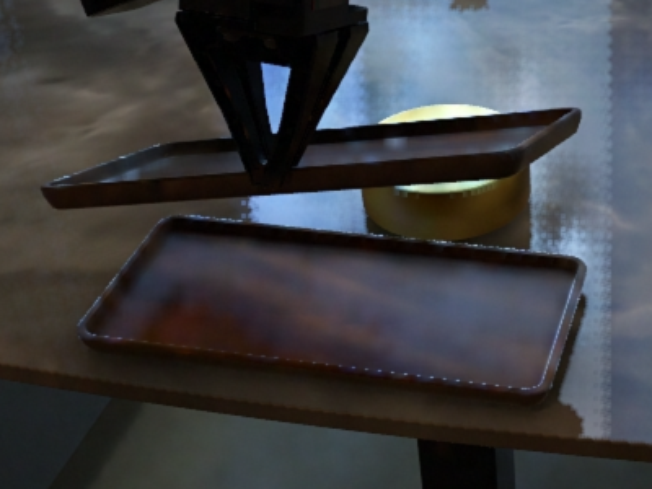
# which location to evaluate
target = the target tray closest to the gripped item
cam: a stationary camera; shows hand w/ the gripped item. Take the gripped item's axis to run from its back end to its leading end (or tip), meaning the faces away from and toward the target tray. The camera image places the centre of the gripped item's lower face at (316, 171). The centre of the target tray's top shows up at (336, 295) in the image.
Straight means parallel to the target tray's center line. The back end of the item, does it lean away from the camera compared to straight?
Yes

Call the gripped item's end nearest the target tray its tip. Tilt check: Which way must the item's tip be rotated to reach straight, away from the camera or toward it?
The tip must be rotated 22° away from the camera.

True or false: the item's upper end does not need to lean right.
false

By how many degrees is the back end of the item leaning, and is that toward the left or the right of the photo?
2°, toward the left.

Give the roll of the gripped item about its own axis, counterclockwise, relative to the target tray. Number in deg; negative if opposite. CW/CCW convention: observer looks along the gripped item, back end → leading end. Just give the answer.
-3

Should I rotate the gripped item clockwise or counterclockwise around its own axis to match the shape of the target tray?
counterclockwise

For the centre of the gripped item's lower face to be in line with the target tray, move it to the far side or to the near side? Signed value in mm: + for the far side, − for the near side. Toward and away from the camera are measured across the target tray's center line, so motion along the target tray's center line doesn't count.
-5.4

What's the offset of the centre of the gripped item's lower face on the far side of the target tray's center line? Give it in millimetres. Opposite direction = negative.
5.4

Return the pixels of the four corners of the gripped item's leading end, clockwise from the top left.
(45, 212), (167, 165), (581, 132), (513, 179)

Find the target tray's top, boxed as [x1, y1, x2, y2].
[66, 211, 591, 397]

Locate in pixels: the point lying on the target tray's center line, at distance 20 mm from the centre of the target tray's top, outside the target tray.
(332, 264)

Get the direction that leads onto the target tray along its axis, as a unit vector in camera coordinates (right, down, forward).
[0.04, 0.79, 0.61]

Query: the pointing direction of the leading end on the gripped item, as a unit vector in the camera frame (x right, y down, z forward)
[0.13, 0.95, 0.27]

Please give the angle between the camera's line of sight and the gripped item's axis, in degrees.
81°

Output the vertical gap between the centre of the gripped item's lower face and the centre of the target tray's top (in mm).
72.3 mm

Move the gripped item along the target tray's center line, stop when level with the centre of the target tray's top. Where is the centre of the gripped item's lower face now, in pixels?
(333, 289)
